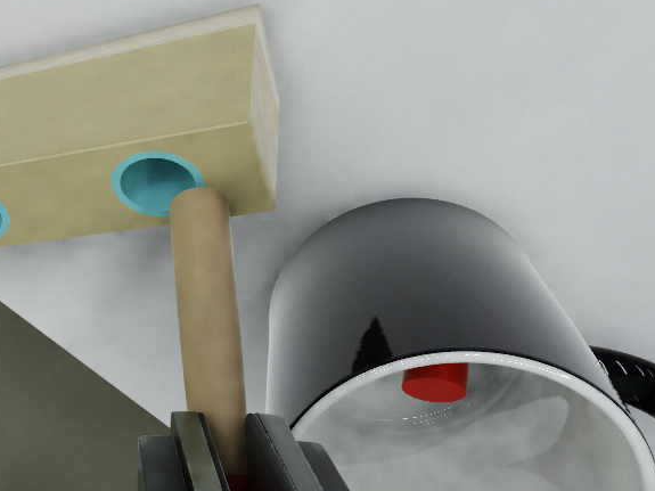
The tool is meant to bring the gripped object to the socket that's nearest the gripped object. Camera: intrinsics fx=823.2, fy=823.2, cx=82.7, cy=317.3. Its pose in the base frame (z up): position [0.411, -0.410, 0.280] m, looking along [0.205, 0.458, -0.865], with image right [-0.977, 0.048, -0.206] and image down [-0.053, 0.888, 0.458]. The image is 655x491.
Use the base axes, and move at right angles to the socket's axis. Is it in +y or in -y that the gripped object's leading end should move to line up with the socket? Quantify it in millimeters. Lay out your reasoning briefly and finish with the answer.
Move right ≈ -10.7 mm, along [-0.99, 0.12, -0.06]
Move away from the camera ≈ -4.3 mm, along [0.13, 0.87, -0.47]
y: -10.7 × 0.12 + -4.3 × 0.87 = -5.0 mm
Final answer: -y, 5.0 mm
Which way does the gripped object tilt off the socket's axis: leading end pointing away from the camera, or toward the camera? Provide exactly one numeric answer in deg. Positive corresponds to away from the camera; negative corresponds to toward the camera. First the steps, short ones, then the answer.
If it were straight, the gripped object would be seen about 48° from end-on
It's seen about 48° from end-on
Its rear end leans 48 - 48 = 0°
Final answer: 0
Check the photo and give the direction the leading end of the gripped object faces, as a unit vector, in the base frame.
[0.15, -0.47, -0.87]
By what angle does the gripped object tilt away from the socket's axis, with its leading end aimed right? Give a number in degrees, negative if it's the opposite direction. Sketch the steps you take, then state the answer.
Leading end at (198,207)
50 mm back along its center line: (214,382)
If it were straight, that would be at (179,381)
The difference has a component of 34.4 px right
At about 4.69 px/mm, that's 34.4 / 4.69 = 7.3 mm
Its rear end leans asin(7.3 / 50) = 8° that way, so its leading end points left
Final answer: -8
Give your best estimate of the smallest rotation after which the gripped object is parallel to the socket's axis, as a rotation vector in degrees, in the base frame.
[0, 7, -4]
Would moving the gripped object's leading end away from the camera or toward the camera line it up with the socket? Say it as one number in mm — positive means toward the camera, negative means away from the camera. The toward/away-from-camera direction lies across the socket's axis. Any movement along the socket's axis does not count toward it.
4.3
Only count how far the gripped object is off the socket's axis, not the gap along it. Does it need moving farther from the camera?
No.
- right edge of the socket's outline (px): (195,189)
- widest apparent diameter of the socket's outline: 76 px
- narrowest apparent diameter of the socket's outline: 52 px
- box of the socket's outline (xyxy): [120, 157, 195, 210]
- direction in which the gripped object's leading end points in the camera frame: [0.01, -0.82, 0.57]
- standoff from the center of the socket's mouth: 1.9 mm
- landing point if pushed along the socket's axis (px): (199,202)
